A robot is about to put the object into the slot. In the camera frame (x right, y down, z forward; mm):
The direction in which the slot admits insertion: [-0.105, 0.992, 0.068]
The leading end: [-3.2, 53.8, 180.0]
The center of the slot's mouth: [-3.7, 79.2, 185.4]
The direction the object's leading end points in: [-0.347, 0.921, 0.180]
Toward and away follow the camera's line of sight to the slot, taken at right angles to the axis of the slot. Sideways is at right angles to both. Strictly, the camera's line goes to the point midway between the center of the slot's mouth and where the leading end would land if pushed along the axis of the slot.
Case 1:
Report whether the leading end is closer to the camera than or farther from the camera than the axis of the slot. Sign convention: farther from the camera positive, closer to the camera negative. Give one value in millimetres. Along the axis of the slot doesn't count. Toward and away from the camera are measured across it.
-3.6
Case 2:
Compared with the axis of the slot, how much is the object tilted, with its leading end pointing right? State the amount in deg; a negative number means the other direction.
-15
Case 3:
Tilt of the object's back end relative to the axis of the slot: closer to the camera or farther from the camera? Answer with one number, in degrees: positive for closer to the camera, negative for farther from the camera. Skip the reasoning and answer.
7
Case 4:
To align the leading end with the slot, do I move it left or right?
right
